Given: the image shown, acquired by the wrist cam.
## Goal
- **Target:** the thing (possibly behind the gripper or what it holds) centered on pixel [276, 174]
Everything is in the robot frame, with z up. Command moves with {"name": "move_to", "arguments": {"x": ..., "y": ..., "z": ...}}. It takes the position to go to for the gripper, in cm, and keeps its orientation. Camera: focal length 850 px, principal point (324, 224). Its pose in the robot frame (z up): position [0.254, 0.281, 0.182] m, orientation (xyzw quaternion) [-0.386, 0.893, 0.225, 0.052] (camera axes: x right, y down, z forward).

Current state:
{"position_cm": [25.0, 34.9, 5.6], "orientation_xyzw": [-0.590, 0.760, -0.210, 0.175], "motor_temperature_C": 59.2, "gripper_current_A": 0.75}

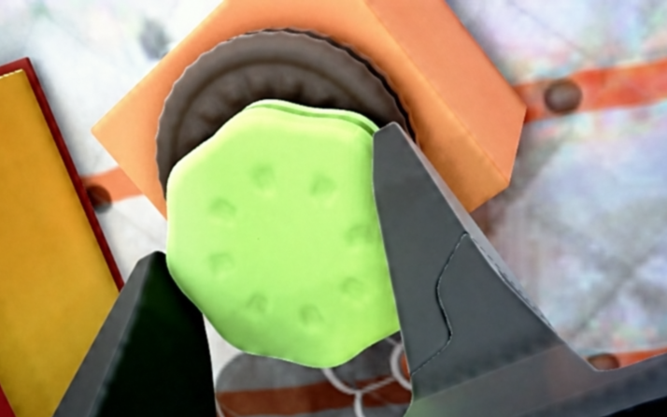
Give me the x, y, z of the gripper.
[25.0, 34.9, 5.6]
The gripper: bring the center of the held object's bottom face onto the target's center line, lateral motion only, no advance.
{"name": "move_to", "arguments": {"x": 26.0, "y": 34.7, "z": 5.6}}
